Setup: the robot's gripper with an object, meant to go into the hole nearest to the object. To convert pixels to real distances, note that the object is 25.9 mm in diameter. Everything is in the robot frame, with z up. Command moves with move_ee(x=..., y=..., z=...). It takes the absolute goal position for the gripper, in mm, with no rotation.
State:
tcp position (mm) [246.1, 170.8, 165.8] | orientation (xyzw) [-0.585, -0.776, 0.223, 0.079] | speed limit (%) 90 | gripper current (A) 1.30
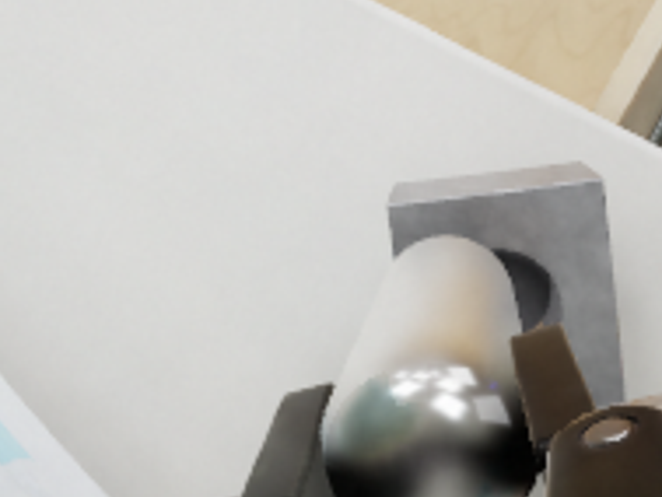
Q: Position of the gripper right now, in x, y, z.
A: [246.1, 170.8, 165.8]
